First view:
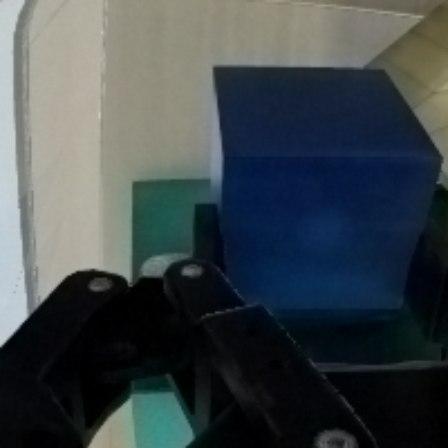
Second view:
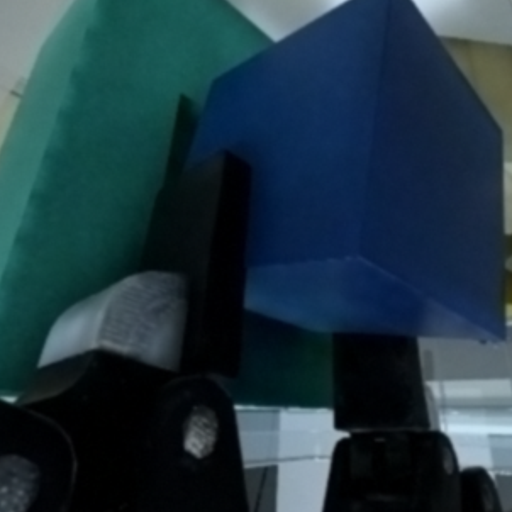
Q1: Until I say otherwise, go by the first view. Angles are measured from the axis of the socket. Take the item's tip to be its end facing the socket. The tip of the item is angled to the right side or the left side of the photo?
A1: It is angled to the left side.
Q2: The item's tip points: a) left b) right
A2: a
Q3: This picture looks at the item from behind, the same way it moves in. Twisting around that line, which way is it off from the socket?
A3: Clockwise.
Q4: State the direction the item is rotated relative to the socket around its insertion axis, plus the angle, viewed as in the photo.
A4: clockwise, 4°
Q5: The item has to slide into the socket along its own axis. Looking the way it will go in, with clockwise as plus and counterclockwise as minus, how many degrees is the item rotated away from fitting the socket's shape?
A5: +4°
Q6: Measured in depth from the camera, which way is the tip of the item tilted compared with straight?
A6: Away from the camera
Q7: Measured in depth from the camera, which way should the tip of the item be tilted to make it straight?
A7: Toward the camera
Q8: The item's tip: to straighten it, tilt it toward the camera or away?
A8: Toward, by 8°.
